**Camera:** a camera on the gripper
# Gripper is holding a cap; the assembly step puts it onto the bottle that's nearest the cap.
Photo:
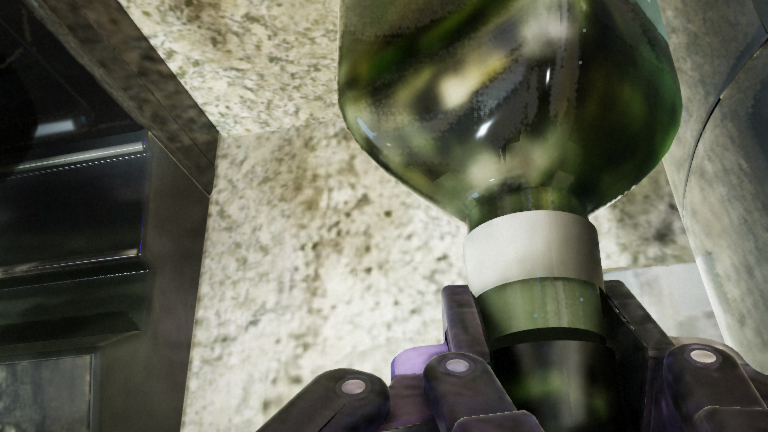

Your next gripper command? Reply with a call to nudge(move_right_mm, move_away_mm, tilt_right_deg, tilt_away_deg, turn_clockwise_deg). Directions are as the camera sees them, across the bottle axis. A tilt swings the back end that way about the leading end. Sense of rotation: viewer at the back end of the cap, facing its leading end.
nudge(0.3, -0.4, 0, -2, 0)
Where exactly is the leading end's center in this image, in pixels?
x=543, y=361
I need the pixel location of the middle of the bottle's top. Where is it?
x=543, y=348
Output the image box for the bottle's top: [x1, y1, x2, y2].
[480, 326, 607, 367]
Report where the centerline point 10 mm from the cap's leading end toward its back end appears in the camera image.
x=549, y=407
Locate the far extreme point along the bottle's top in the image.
x=545, y=367
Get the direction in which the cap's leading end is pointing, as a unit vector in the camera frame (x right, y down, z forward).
[-0.02, -0.89, 0.45]
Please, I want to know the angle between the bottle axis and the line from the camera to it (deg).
72°
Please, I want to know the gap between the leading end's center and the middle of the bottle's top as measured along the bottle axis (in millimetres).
2.6 mm
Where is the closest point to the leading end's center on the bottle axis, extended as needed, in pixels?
x=544, y=360
